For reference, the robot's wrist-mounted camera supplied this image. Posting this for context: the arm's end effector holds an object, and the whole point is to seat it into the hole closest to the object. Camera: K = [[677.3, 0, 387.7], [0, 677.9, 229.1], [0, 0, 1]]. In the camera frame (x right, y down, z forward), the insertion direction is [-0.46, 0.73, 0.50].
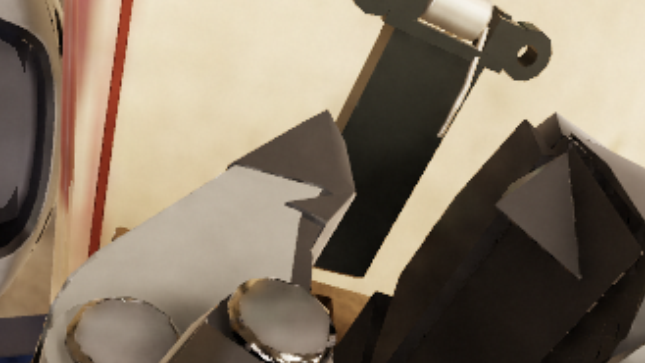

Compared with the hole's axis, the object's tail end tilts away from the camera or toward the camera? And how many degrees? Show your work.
If it were straight, the object would be seen about 54° from end-on
It's seen about 59° from end-on
Its tail end leans 59 - 54 = 5° away from the camera, so its leading end points toward the camera
Final answer: 5° away

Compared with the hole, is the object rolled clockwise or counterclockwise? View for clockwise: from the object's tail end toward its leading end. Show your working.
Across its leading end, its midline runs from [272, 252] to [354, 272]
Matched to the hole, that would run from [272, 250] to [355, 274]
So it's rolled about 5° counterclockwise
Final answer: counterclockwise

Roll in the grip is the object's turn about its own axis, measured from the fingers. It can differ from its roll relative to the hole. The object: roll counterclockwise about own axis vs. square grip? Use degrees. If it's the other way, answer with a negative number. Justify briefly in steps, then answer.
Across its leading end, its midline runs from [272, 252] to [354, 272]
Square in the fingers, that would run from [272, 247] to [355, 276]
So it's rolled about 10° counterclockwise
Final answer: 10

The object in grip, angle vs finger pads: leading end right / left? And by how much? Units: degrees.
0°
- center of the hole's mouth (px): [288, 303]
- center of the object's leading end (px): [314, 262]
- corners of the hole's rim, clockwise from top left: [241, 273], [331, 297], [336, 334], [240, 310]
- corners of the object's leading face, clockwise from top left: [270, 239], [350, 260], [359, 285], [275, 265]
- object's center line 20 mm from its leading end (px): [368, 161]
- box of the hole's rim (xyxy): [240, 273, 336, 334]

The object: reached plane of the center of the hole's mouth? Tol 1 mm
no
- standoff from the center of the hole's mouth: 10.2 mm
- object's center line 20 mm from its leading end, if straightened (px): [369, 167]
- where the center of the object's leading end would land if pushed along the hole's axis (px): [290, 304]
